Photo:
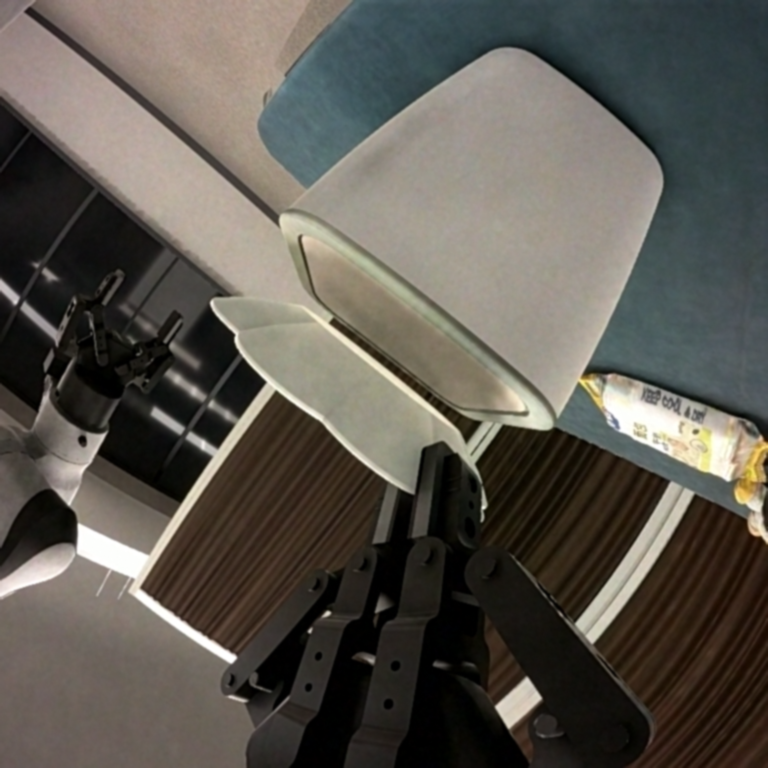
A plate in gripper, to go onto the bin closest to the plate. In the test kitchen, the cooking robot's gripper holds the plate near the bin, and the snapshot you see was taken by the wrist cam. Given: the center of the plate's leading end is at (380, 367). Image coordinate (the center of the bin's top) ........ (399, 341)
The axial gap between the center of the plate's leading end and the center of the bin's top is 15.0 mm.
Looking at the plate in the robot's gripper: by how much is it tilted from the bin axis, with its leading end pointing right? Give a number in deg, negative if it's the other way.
+1.1

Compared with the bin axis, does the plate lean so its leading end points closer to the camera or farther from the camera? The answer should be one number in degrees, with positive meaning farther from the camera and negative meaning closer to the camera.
-8.7

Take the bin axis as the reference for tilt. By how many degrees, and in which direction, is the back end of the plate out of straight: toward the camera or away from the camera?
8.7°, away from the camera

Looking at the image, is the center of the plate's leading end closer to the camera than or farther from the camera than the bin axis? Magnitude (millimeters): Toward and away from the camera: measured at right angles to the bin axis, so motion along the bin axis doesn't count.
Unclear from this view: somewhere between 1.0 mm farther and 12.0 mm farther. A closer look or another angle would help.

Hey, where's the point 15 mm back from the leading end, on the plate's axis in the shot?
(362, 390)

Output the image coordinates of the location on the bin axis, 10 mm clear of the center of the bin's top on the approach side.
(386, 357)

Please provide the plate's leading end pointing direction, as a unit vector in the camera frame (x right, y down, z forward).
[0.63, -0.78, -0.06]

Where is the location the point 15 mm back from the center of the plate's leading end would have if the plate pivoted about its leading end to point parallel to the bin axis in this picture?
(362, 391)

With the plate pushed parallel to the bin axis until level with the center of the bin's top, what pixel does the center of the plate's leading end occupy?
(398, 344)

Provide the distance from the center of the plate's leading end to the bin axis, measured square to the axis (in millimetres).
6.0
